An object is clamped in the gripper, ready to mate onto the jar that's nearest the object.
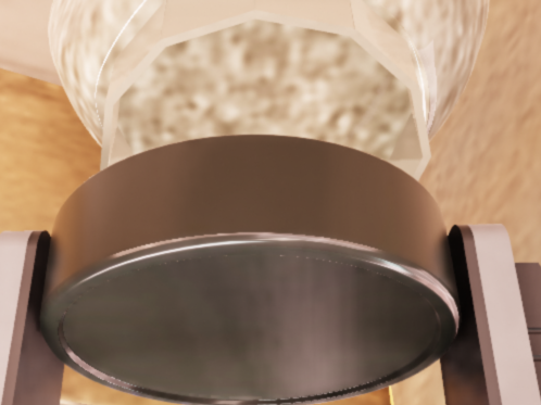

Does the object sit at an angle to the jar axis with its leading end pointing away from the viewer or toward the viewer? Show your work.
Leading end at (245, 256)
10 mm back along its center line: (246, 309)
If it were straight, that would be at (245, 302)
The difference has a component of 8.5 px away from the viewer
At about 3.83 px/mm, that's 8.5 / 3.83 = 2.2 mm
Its tail end leans asin(2.2 / 10) = 13° that way, so its leading end points toward the viewer
Answer: toward
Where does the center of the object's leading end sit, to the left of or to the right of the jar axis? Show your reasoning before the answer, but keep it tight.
Leading end at (245, 256), jar at (261, 164)
Gap along the axis ≈ 16.0 mm
Pushed straight on, it lands at (246, 193)
Its miss has a component of 14.7 px to the left
Scale that way ≈ 5.49 px/mm
Offset = 14.7 / 5.49 = 2.7 mm
Answer: left
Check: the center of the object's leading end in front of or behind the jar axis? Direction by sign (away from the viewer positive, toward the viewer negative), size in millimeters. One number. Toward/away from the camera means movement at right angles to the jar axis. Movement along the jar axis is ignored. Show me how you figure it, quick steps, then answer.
Leading end at (245, 256), jar at (261, 164)
Gap along the axis ≈ 16.0 mm
Pushed straight on, it lands at (246, 193)
Its miss has a component of 29.2 px away from the viewer
Scale that way ≈ 4.14 px/mm
Offset = 29.2 / 4.14 = 7.1 mm
Answer: +7.1
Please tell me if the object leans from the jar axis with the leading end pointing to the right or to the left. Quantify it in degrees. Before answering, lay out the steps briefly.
Leading end at (245, 256)
10 mm back along its center line: (246, 309)
If it were straight, that would be at (245, 302)
The difference has a component of 1.3 px to the right
At about 6.14 px/mm, that's 1.3 / 6.14 = 0.2 mm
Its tail end leans asin(0.2 / 10) = 1° that way, so its leading end points to the left
Answer: left, 1°
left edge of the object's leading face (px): (57, 259)
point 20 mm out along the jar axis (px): (262, 245)
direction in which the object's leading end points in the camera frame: [0.02, -0.87, 0.49]
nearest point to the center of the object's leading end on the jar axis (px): (261, 227)
